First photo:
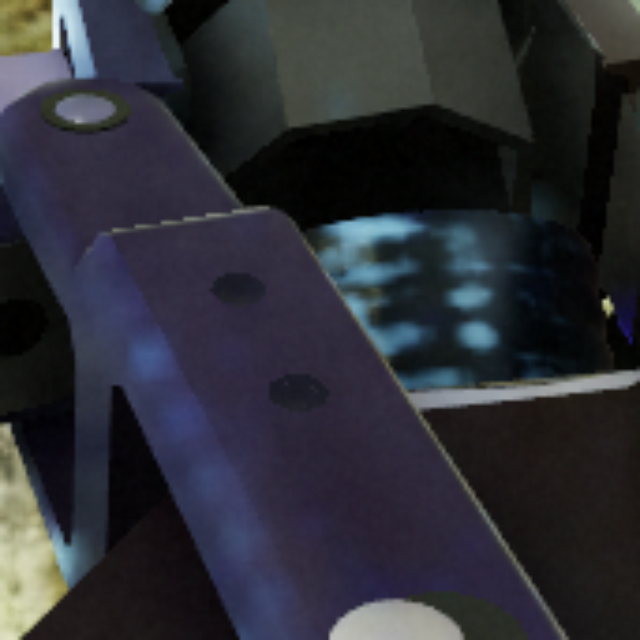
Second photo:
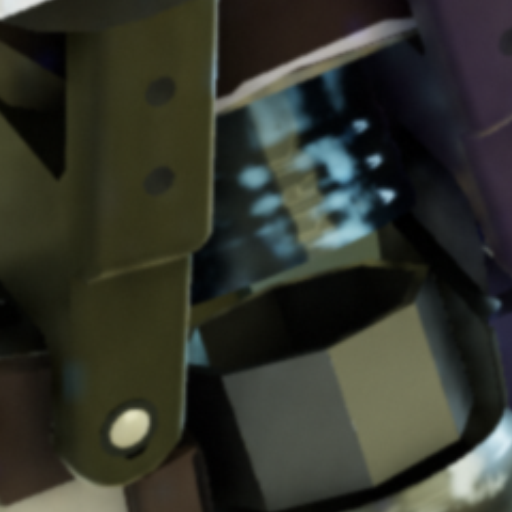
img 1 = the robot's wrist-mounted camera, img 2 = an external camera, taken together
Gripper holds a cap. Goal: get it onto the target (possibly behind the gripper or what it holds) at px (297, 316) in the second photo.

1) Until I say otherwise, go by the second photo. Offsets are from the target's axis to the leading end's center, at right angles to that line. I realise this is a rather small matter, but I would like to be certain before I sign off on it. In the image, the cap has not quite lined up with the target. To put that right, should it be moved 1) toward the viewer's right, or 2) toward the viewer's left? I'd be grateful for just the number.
1
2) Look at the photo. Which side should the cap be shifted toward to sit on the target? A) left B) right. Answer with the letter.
B
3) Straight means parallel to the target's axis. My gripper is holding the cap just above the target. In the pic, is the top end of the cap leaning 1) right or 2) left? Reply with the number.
2
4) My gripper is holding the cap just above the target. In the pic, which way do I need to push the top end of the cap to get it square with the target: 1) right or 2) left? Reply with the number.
1
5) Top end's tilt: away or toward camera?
away
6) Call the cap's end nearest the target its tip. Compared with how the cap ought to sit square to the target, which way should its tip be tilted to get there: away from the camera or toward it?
Away from the camera
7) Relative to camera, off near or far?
Far
